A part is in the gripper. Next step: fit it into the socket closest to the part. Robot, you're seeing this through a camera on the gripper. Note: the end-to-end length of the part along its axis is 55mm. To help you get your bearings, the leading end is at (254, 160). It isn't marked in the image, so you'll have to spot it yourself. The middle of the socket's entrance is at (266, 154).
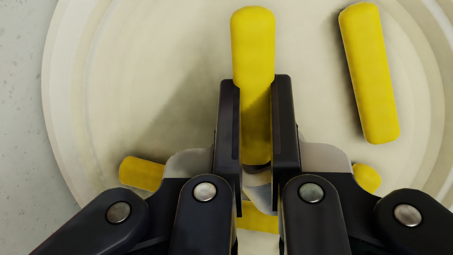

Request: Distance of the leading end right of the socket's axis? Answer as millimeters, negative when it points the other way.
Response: -4.7

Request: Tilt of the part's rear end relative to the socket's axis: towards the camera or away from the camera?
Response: towards

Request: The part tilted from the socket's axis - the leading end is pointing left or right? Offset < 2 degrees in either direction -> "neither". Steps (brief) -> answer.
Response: Leading end at (254, 160)
50 mm back along its center line: (252, 24)
If it were straight, that would be at (173, 45)
The difference has a component of 75.5 px right
At about 3.56 px/mm, that's 75.5 / 3.56 = 21.2 mm
Its rear end leans asin(21.2 / 50) = 25° that way, so its leading end points left
Answer: left

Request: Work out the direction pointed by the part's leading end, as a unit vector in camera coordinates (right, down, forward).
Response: [0.06, 0.80, 0.60]

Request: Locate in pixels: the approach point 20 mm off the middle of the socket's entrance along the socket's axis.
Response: (239, 114)

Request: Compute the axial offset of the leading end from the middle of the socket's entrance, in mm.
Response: 1.7 mm

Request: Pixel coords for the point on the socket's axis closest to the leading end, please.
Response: (264, 151)

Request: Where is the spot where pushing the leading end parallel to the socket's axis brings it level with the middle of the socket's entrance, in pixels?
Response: (257, 163)
